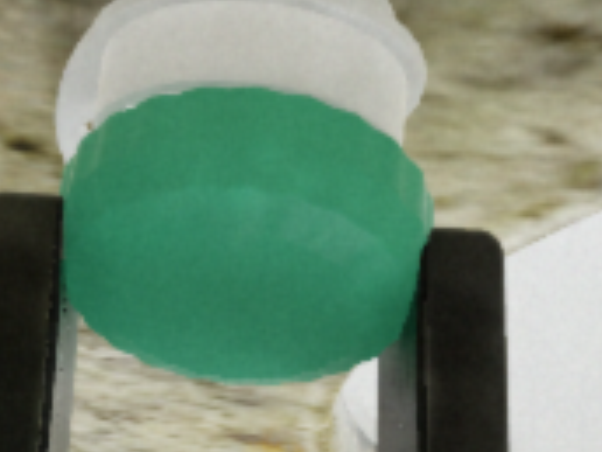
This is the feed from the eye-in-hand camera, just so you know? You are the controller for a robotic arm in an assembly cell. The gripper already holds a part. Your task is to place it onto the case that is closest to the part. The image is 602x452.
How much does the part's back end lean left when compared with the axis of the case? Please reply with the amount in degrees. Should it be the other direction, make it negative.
-1
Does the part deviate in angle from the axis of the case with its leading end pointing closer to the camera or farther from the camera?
Farther
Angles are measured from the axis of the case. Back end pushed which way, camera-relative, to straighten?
Away from the camera.
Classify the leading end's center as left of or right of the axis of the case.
Right
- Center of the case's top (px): [244, 154]
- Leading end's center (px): [244, 210]
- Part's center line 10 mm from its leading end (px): [234, 307]
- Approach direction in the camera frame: [0.13, -0.94, 0.32]
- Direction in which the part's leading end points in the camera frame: [0.13, -0.82, 0.56]
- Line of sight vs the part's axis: 52 degrees
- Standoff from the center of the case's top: 5.3 mm
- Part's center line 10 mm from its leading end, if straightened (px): [231, 321]
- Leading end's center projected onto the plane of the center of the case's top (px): [251, 154]
